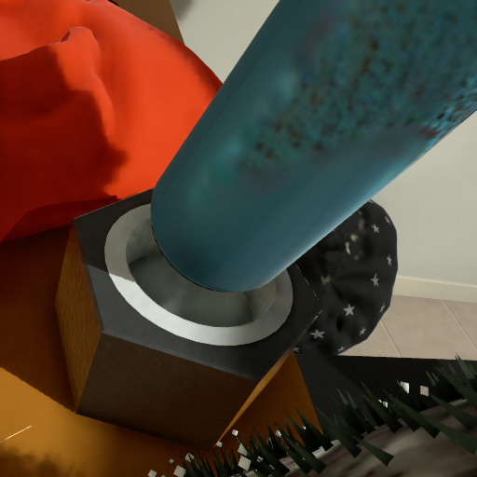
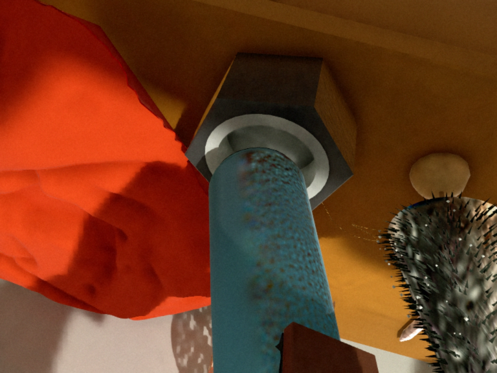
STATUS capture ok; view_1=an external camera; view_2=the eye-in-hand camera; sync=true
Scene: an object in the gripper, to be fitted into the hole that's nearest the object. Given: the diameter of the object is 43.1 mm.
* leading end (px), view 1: [211, 233]
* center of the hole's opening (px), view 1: [204, 263]
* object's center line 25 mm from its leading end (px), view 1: [255, 185]
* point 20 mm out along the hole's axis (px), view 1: [226, 214]
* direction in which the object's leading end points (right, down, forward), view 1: [-0.50, 0.50, 0.71]
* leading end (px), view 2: [255, 179]
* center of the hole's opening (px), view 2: [265, 165]
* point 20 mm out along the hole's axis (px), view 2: [256, 196]
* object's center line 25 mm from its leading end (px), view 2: [260, 220]
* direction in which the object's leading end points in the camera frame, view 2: [-0.07, -0.70, 0.71]
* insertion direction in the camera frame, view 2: [0.22, -0.72, 0.66]
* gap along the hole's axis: 0.010 m
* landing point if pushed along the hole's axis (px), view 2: [259, 164]
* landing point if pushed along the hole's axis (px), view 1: [201, 257]
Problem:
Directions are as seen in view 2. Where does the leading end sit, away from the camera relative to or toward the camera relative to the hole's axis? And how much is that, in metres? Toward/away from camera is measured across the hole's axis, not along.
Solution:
away, 0.001 m
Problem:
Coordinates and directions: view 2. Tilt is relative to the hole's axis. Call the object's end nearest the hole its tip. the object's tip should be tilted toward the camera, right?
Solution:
yes
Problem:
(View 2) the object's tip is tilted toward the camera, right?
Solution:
no
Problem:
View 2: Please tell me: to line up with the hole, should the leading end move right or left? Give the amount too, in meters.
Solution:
right, 0.003 m
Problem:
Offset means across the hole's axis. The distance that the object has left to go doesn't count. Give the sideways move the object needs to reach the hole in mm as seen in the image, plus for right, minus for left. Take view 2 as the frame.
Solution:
+3 mm
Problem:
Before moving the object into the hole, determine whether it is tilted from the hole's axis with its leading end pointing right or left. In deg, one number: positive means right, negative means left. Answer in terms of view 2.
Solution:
-16
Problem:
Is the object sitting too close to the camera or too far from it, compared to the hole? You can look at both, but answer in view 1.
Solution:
Too far
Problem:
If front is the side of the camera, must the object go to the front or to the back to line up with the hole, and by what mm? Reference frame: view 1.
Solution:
To the front, 2 mm.
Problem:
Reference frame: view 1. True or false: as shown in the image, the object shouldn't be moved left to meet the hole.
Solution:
True
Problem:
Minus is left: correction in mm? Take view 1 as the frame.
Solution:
2 mm
